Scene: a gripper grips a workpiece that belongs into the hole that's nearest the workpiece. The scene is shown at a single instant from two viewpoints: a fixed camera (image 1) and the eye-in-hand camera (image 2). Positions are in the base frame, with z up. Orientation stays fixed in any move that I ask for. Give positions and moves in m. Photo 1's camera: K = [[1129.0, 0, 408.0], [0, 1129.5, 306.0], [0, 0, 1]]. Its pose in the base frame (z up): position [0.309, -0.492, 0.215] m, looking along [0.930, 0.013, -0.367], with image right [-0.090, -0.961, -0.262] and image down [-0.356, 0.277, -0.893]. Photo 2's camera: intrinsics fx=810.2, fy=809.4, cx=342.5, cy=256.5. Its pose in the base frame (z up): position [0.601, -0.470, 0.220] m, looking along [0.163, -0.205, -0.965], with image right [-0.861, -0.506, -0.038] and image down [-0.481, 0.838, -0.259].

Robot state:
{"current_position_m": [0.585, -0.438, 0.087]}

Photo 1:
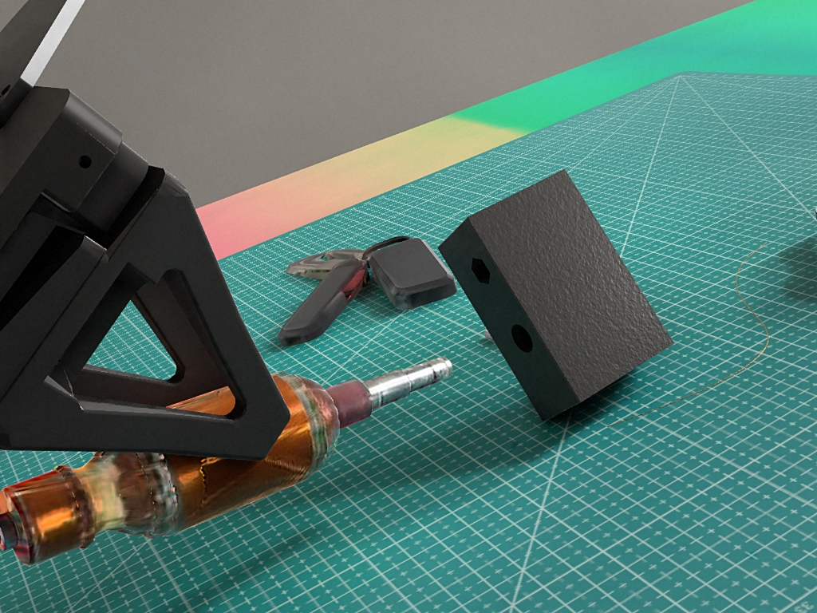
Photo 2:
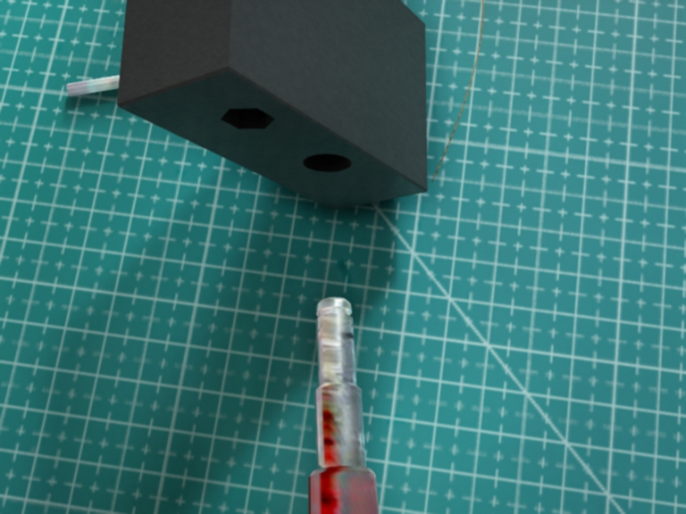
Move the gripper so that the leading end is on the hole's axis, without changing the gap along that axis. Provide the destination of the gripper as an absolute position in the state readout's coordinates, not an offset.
[0.587, -0.437, 0.081]

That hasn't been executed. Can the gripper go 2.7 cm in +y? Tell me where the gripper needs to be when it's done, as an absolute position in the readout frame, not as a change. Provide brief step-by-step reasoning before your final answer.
Now at [0.585, -0.438, 0.087]
Move by [0.000, 0.027, 0.000]
x: 0.585 + 0.000 = 0.585
y: -0.438 + 0.027 = -0.411
z: 0.087 + 0.000 = 0.087
=> [0.585, -0.411, 0.087]
